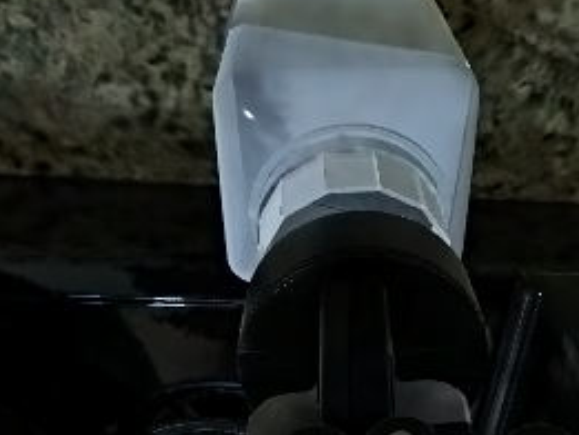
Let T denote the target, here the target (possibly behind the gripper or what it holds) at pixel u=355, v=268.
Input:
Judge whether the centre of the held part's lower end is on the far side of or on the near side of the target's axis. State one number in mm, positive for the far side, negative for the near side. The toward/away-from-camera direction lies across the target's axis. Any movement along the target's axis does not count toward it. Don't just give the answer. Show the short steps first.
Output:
Leading end at (359, 310), target at (355, 268)
Gap along the axis ≈ 10.3 mm
Pushed straight on, it lands at (356, 283)
Its miss has a component of 15.5 px to the far side
Scale that way ≈ 3.12 px/mm
Offset = 15.5 / 3.12 = 5.0 mm
Answer: 5.0
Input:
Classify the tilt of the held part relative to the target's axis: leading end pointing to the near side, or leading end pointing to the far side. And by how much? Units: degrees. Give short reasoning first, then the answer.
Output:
If it were straight, the held part would be seen about 41° from end-on
It's seen about 34° from end-on
Its back end leans 41 - 34 = 7° to the near side, so its leading end points to the far side
Answer: far side, 7 degrees
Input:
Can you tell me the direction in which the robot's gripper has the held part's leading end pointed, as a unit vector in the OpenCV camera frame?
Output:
[-0.04, -0.42, 0.91]
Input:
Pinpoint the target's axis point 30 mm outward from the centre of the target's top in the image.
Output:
(364, 353)
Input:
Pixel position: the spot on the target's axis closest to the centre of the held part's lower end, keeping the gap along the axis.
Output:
(358, 294)
